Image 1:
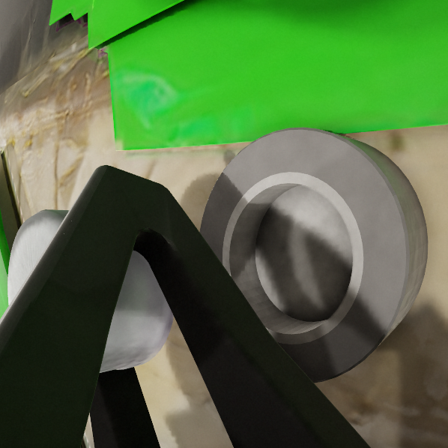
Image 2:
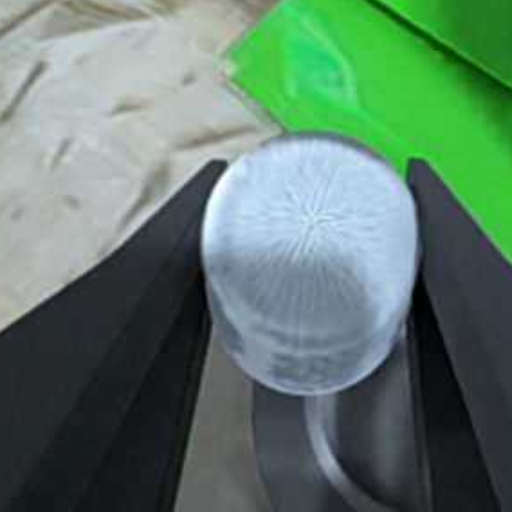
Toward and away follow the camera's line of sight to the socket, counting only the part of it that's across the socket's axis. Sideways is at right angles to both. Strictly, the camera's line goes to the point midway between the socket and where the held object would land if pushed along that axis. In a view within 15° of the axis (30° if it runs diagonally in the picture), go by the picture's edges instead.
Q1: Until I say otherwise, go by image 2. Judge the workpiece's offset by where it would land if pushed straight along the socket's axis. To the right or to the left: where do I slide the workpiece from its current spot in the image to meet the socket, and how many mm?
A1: To the right, 16.5 mm
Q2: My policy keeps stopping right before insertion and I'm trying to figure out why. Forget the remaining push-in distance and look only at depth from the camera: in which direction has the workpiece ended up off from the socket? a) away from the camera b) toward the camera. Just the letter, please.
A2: a
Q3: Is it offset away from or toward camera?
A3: Away
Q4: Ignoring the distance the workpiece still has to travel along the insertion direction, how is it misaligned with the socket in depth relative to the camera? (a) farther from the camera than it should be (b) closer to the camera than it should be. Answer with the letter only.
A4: a
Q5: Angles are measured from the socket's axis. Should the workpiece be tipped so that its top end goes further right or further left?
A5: left
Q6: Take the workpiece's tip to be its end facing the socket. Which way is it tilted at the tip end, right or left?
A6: left
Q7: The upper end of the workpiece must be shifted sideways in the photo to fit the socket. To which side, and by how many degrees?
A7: Left, 3.7°
